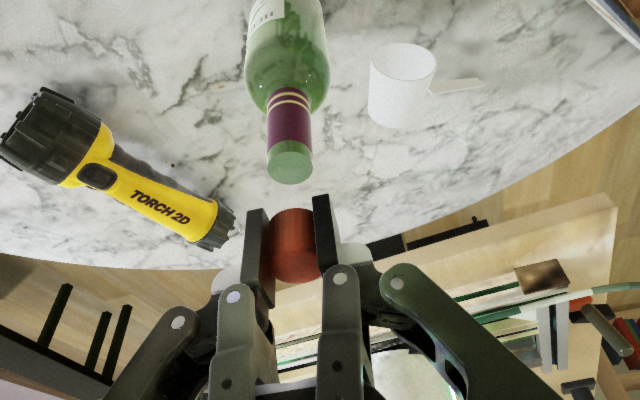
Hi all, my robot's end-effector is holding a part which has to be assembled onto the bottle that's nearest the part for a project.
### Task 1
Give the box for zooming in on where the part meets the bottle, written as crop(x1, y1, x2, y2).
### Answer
crop(210, 120, 410, 320)
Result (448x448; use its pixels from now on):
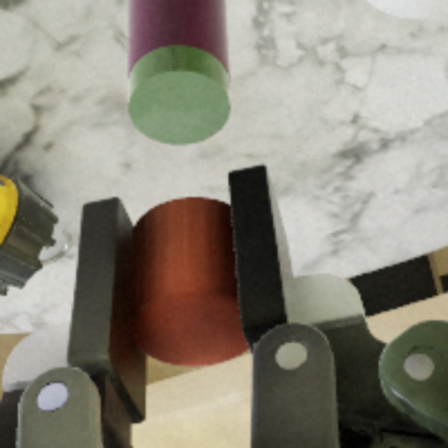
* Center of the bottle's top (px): (179, 109)
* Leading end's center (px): (193, 238)
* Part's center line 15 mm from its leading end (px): (195, 300)
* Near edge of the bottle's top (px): (178, 70)
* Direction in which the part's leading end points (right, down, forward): [-0.07, -0.70, 0.71]
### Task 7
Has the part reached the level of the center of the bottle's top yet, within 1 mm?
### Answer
No
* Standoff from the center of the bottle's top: 23 mm
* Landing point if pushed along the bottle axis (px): (190, 151)
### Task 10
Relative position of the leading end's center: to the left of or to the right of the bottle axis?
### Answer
Right
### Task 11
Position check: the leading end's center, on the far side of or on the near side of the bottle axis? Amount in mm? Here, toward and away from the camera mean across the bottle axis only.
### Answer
12 mm to the far side
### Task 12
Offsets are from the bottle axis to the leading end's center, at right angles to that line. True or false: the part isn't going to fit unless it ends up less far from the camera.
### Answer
True
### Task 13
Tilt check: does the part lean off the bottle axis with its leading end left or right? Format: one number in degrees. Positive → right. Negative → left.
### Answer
0
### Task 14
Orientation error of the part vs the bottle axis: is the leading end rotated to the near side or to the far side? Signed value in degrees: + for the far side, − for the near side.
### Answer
+3
